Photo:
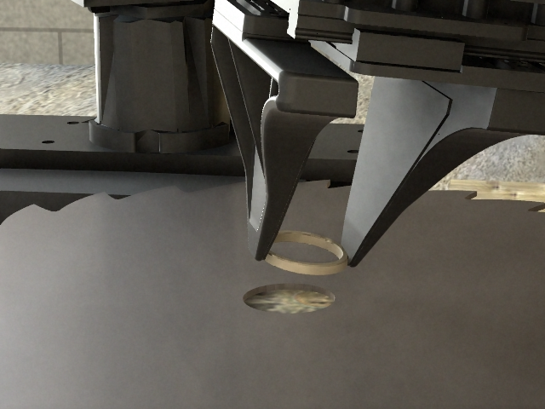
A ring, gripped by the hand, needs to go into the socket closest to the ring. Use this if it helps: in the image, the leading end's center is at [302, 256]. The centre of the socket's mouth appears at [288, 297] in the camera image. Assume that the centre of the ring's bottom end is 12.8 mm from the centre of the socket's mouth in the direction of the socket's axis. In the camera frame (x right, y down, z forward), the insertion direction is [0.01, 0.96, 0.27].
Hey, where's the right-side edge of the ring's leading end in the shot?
[347, 263]
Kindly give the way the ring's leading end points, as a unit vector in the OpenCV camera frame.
[-0.15, 0.93, 0.33]
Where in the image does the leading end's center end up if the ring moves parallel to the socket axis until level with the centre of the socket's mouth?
[302, 293]
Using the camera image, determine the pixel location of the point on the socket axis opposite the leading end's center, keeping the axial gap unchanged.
[288, 260]
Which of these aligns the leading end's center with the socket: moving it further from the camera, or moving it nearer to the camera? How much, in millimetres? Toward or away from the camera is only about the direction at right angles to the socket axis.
nearer, 4.3 mm
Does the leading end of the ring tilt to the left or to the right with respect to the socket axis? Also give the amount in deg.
left, 9.4°
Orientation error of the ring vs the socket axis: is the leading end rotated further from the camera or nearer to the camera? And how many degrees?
further, 3.8°
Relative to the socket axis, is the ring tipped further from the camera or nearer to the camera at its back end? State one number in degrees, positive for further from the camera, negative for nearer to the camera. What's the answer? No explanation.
-3.8
